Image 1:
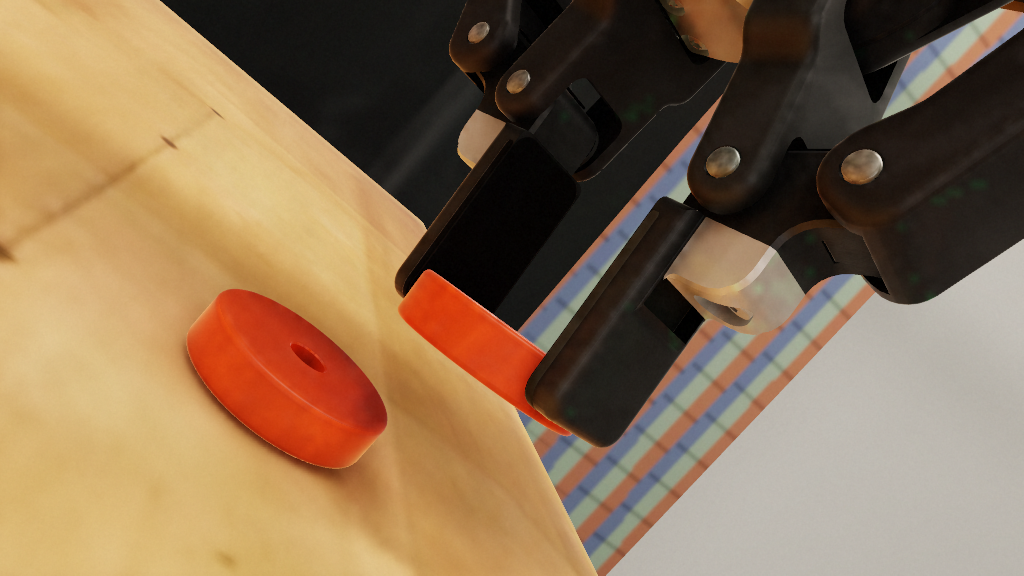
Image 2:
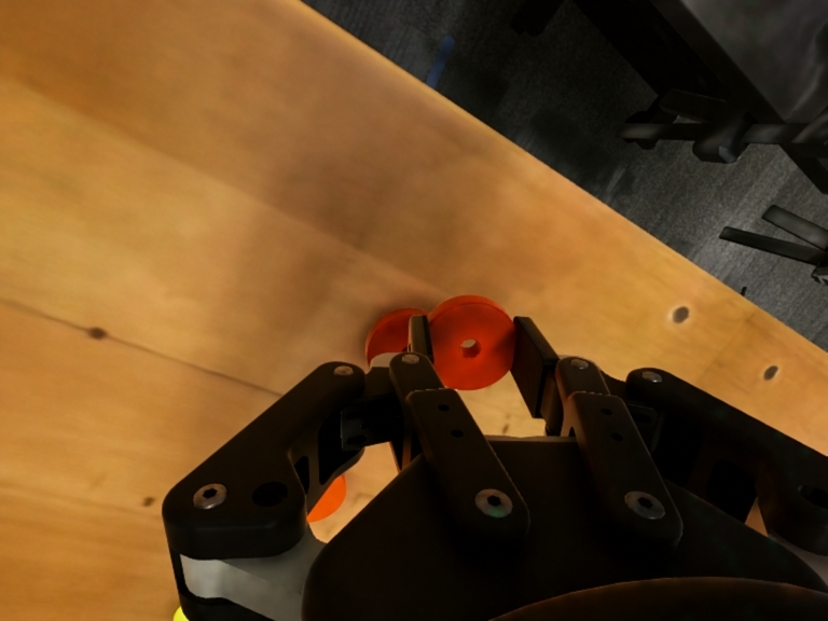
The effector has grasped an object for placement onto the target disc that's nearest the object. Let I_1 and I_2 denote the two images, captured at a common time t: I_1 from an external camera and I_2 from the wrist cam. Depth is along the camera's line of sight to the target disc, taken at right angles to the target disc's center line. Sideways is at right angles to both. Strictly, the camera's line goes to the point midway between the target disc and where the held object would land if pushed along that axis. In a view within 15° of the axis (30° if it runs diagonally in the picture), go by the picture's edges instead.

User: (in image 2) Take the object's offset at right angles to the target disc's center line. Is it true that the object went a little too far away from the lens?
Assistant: No
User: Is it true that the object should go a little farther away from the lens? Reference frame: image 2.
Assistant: Yes
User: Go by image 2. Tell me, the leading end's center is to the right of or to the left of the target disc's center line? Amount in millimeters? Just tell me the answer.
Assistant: Right, 24 mm
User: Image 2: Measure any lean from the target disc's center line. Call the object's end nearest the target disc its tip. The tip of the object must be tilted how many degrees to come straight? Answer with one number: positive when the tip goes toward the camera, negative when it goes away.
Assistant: +5°
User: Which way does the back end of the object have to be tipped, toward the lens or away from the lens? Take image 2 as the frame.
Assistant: Away from the lens
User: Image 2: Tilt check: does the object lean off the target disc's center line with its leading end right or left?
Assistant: Right
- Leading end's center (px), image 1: x=482, y=373
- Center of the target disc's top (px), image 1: x=308, y=356
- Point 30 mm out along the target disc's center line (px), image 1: x=420, y=229
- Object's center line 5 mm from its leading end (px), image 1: x=499, y=349
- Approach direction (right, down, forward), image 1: [-0.67, 0.74, 0.08]
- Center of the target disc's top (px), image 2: x=409, y=354
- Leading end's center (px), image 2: x=466, y=338
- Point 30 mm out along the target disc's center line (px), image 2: x=423, y=391
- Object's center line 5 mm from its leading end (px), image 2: x=468, y=344
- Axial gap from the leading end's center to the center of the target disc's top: 19 mm
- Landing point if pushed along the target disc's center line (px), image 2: x=454, y=319
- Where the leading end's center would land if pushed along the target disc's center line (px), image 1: x=411, y=451
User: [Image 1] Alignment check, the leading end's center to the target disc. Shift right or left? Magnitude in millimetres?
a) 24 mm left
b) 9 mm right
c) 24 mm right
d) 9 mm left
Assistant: a
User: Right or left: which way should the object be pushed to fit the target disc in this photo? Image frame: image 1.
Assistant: It should be pushed to the left.
